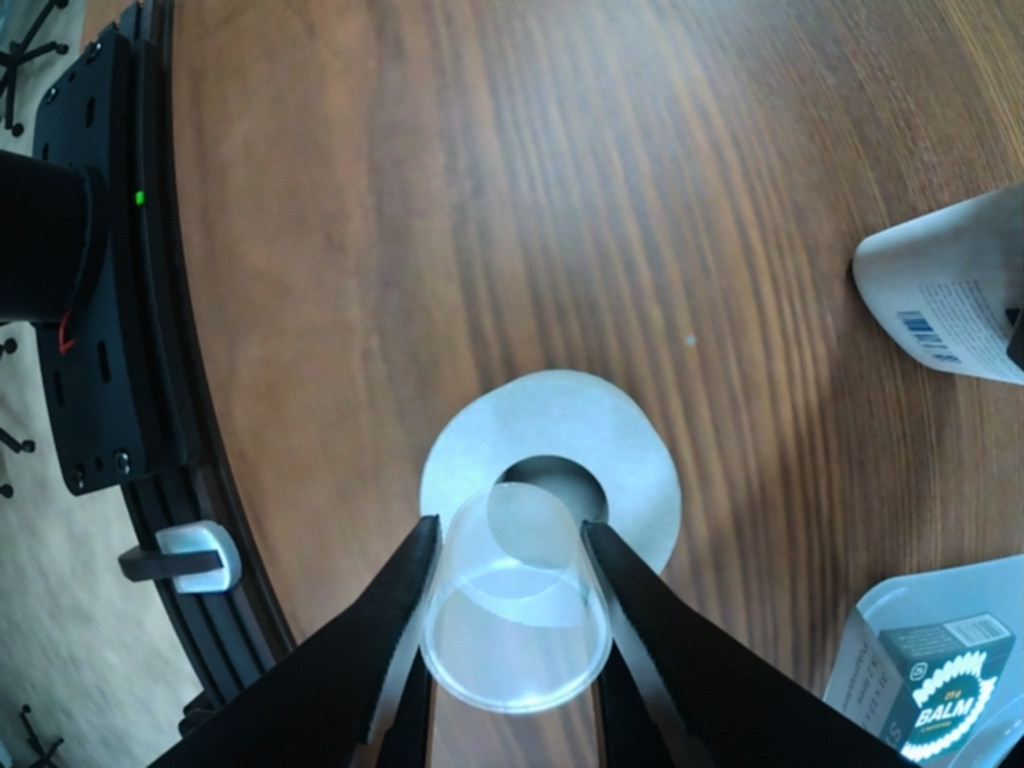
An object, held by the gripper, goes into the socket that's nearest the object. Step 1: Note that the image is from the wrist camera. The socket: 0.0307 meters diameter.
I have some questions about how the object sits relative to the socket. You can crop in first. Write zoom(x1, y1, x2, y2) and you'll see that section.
zoom(400, 340, 730, 670)
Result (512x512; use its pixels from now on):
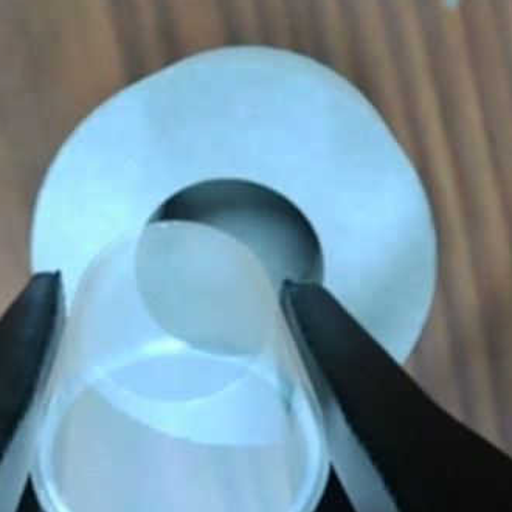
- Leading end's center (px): x=175, y=317
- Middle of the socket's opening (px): x=228, y=270
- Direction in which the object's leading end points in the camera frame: [-0.01, -0.07, 1.00]
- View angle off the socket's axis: 20°
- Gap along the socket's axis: 13.8 mm
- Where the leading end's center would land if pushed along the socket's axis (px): x=188, y=285

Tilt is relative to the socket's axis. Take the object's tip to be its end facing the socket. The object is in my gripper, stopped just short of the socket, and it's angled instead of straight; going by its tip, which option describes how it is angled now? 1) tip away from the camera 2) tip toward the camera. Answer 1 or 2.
1

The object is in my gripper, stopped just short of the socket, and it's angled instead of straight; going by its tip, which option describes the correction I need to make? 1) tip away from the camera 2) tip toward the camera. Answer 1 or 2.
2

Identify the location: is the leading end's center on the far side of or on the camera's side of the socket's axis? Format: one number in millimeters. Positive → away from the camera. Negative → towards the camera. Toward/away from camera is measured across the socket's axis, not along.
4.7

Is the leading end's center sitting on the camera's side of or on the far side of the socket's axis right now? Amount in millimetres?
Far side, 4.7 mm

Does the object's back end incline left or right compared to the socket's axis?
Right

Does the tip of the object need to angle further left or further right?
Further right
